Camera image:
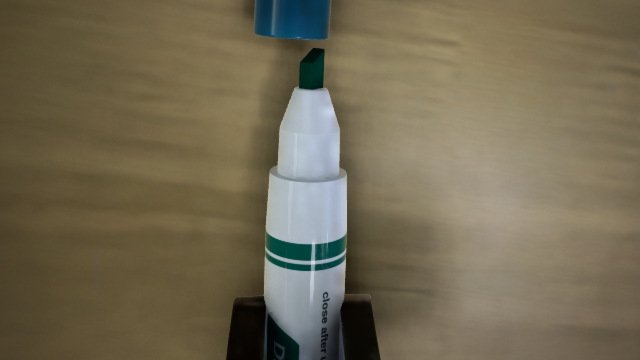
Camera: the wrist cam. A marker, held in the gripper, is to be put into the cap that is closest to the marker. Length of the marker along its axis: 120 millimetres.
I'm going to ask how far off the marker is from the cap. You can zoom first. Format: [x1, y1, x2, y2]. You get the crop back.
[230, 0, 410, 180]
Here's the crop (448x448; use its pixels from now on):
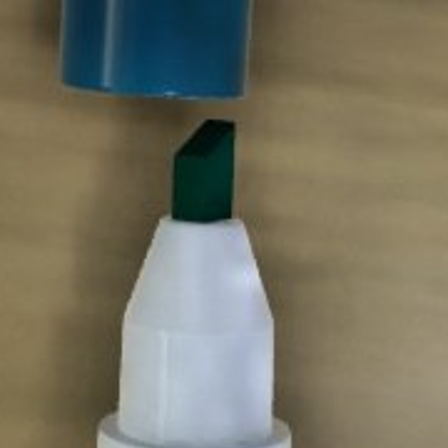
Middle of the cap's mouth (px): (152, 91)
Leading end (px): (211, 120)
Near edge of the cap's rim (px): (150, 95)
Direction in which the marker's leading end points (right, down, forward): [0.04, -0.96, -0.28]
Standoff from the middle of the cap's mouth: 1.8 mm
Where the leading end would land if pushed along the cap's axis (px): (213, 96)
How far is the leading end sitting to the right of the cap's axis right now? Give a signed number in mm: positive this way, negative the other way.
4.7
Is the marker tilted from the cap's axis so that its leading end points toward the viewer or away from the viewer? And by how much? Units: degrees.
0 degrees
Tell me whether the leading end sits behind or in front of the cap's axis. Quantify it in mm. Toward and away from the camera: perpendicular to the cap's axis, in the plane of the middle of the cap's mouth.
Can't tell exactly from this view: probably between 9.0 mm in front and 6.0 mm behind. I'd look again from closer, or from another side.
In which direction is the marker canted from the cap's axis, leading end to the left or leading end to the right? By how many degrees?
Left, 2 degrees
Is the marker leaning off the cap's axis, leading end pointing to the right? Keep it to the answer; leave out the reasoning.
No
